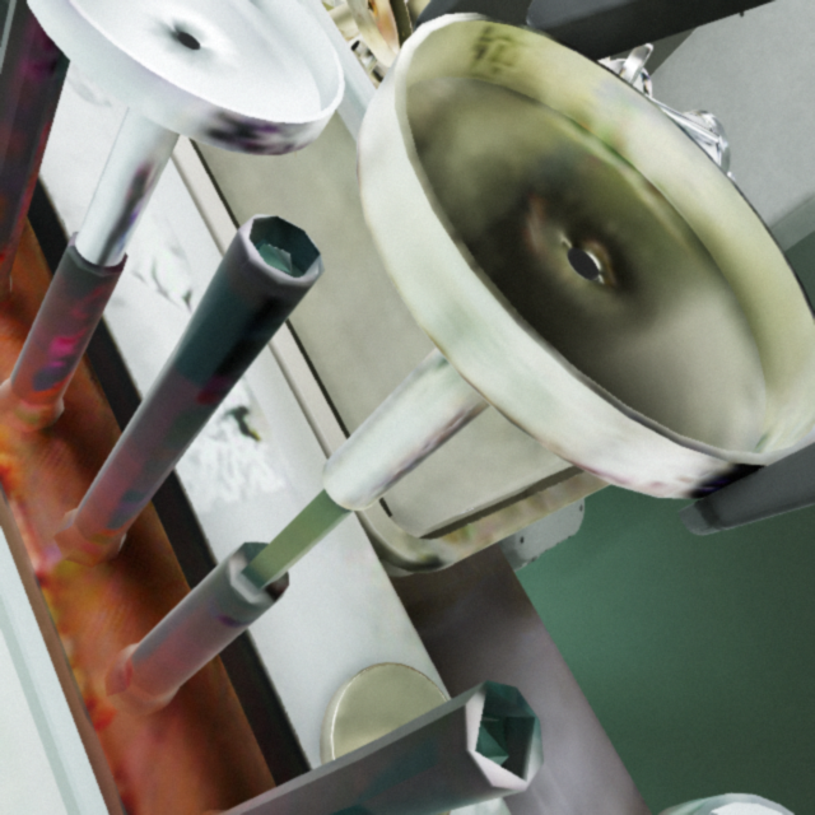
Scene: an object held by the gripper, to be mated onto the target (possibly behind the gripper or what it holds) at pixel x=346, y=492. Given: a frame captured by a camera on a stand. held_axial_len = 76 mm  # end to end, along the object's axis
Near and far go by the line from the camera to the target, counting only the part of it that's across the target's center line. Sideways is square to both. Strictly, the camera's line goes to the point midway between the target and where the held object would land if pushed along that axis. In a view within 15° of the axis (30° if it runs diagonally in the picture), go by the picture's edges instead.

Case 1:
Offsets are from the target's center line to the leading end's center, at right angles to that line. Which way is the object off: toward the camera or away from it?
Toward the camera, 2.5 mm.

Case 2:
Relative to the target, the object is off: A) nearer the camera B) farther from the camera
A

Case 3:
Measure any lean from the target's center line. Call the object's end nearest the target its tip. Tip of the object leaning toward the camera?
No

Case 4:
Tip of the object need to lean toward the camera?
Yes
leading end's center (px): (351, 480)
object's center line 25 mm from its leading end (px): (416, 420)
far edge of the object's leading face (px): (370, 464)
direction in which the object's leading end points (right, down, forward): [-0.50, 0.49, 0.72]
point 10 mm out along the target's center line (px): (372, 470)
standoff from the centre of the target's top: 6.2 mm
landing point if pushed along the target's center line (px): (335, 494)
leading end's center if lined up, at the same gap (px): (362, 478)
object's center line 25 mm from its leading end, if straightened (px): (426, 416)
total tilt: 6 degrees
